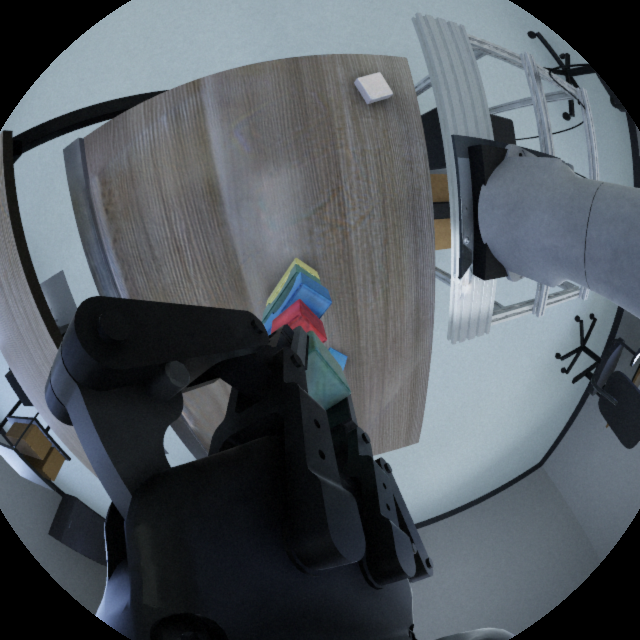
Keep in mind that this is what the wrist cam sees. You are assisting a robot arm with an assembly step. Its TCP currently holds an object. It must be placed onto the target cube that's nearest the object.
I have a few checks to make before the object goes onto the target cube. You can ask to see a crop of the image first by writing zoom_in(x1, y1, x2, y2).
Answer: zoom_in(200, 240, 380, 420)
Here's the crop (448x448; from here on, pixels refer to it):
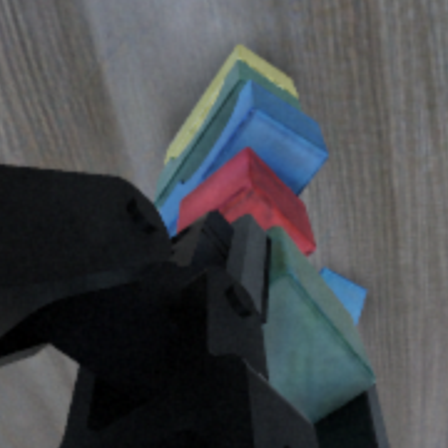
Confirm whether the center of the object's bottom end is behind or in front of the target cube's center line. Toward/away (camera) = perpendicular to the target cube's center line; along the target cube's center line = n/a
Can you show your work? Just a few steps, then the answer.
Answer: Leading end at (261, 309), target cube at (246, 249)
Gap along the axis ≈ 40.7 mm
Pushed straight on, it lands at (251, 222)
Its miss has a component of 26.1 px toward the viewer
Scale that way ≈ 3.11 px/mm
Offset = 26.1 / 3.11 = 8.4 mm
Final answer: In front
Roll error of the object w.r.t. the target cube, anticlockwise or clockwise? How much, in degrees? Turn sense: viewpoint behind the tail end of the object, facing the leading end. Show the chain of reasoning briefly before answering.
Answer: Across its leading end, its midline runs from (207, 346) to (318, 270)
Matched to the target cube, that would run from (211, 350) to (314, 266)
So it's rolled about 5° clockwise
Final answer: Clockwise, 5 deg
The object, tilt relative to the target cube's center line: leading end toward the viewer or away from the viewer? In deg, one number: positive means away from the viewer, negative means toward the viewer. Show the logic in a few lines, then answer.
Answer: Leading end at (261, 309)
20 mm back along its center line: (266, 353)
If it were straight, that would be at (268, 369)
The difference has a component of 14.9 px toward the viewer
At about 3.86 px/mm, that's 14.9 / 3.86 = 3.9 mm
Its tail end leans asin(3.9 / 20) = 11° that way, so its leading end points away from the viewer
Final answer: 11
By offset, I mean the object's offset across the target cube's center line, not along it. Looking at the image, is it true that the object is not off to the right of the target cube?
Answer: No
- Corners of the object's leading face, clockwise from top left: (165, 299), (278, 219), (354, 318), (246, 390)
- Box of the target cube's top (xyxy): [174, 183, 318, 308]
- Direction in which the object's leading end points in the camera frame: [-0.10, -0.26, 0.96]
